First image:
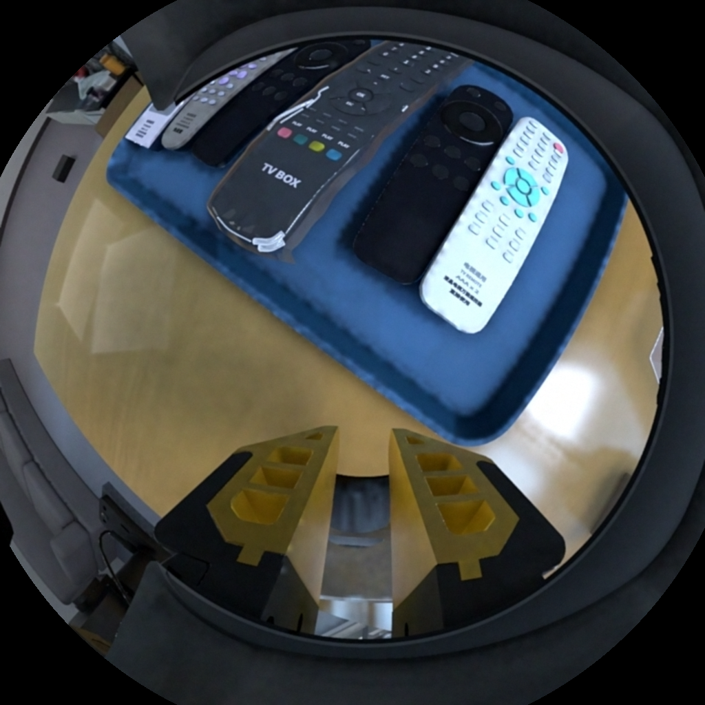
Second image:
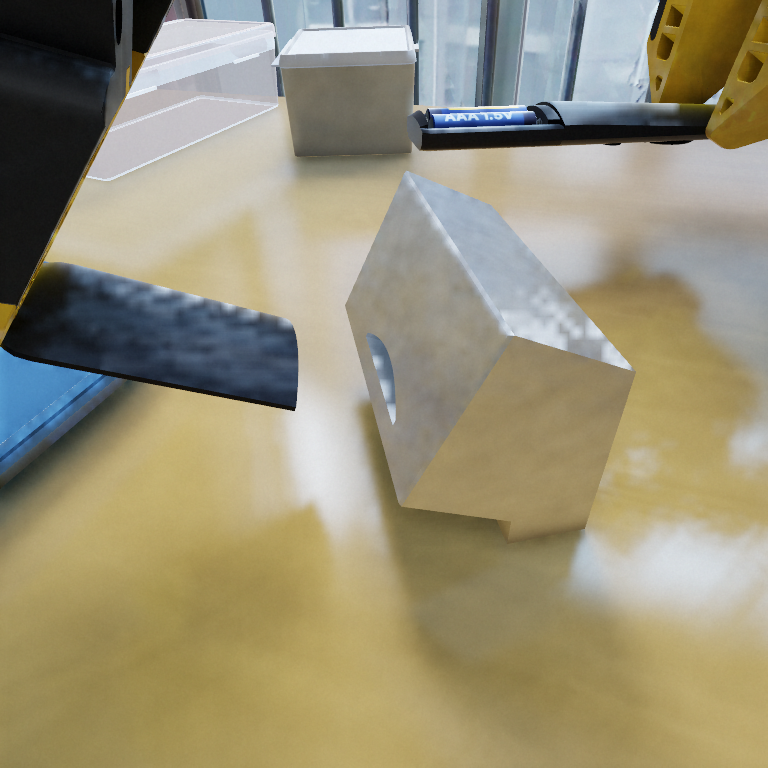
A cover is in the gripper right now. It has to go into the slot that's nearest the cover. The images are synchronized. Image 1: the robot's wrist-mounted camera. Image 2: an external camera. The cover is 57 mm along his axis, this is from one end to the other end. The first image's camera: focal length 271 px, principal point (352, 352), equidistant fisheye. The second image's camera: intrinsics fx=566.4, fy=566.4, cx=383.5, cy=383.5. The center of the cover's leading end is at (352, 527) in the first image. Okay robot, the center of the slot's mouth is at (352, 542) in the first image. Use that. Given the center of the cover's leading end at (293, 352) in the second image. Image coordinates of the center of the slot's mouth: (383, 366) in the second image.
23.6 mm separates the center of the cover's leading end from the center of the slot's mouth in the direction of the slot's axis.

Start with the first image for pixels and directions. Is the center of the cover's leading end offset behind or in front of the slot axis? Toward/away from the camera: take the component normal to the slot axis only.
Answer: Behind

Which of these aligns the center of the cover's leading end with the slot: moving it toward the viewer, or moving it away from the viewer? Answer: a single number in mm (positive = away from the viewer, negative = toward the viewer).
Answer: -2.1

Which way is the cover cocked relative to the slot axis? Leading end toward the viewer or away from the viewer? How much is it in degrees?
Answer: 1° toward

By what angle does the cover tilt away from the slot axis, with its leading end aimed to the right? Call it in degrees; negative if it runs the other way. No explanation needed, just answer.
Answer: 0

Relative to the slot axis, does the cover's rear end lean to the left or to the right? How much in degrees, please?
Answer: 0°
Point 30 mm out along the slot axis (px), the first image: (353, 527)
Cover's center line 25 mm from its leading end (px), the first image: (354, 510)
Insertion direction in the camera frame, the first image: [-0.01, 0.83, 0.56]
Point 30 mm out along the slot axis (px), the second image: (270, 338)
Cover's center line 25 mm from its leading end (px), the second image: (186, 327)
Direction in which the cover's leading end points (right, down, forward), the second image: [0.90, 0.20, 0.39]
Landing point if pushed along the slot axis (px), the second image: (380, 373)
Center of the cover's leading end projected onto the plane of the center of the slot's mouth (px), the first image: (352, 539)

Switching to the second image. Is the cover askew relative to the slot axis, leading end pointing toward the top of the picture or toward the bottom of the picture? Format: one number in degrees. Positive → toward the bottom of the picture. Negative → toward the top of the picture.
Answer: -1
